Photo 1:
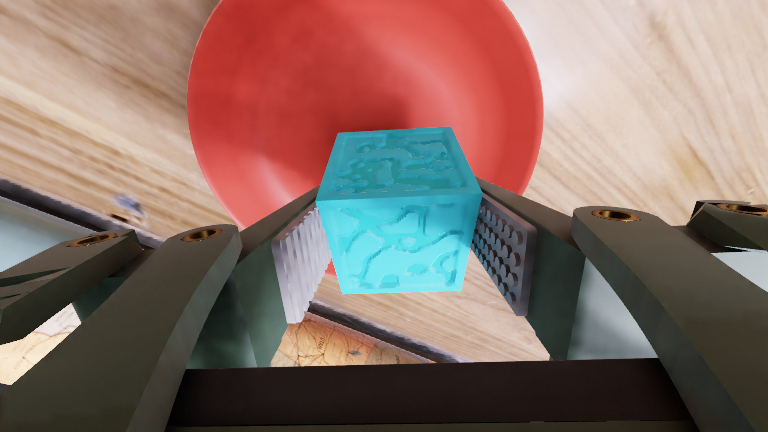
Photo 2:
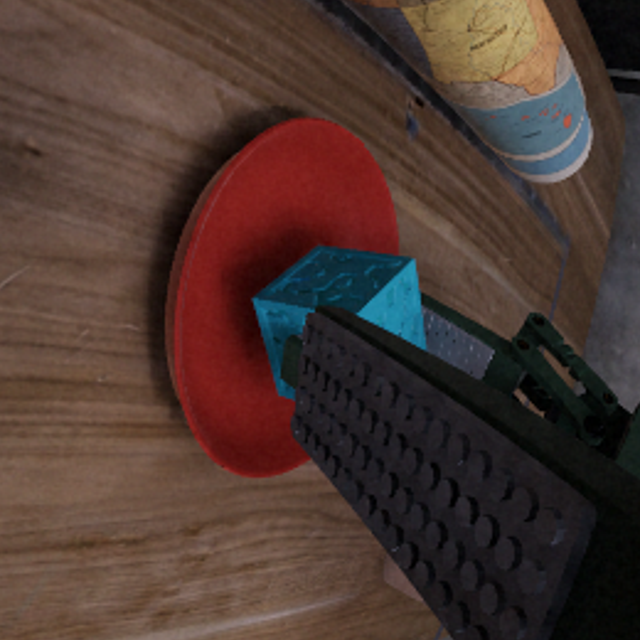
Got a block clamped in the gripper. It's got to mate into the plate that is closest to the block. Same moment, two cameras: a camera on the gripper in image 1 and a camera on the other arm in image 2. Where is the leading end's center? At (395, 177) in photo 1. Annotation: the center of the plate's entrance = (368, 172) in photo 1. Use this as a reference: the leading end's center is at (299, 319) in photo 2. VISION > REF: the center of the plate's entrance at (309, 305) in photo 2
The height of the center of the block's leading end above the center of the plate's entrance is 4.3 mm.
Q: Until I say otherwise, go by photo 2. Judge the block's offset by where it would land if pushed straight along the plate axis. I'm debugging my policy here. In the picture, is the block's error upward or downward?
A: Downward

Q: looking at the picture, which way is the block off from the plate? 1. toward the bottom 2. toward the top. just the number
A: 1

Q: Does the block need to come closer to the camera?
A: No.

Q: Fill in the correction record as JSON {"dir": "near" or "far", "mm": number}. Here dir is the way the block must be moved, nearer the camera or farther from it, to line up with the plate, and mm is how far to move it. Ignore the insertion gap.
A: {"dir": "far", "mm": 12}

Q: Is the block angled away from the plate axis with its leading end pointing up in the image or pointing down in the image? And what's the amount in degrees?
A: Down, 4°

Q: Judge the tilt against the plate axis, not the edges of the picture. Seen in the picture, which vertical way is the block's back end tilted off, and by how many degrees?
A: Up, 4°
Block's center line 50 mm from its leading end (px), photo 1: (399, 253)
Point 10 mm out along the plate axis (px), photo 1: (367, 182)
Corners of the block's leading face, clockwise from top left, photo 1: (338, 132), (451, 126), (441, 213), (353, 217)
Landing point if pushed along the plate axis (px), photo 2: (291, 317)
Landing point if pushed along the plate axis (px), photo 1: (395, 173)

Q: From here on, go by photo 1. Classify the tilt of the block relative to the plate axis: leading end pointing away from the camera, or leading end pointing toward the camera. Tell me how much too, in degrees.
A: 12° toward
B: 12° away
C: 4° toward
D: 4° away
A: C

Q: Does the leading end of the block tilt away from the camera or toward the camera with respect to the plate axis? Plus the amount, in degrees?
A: Toward, 4°
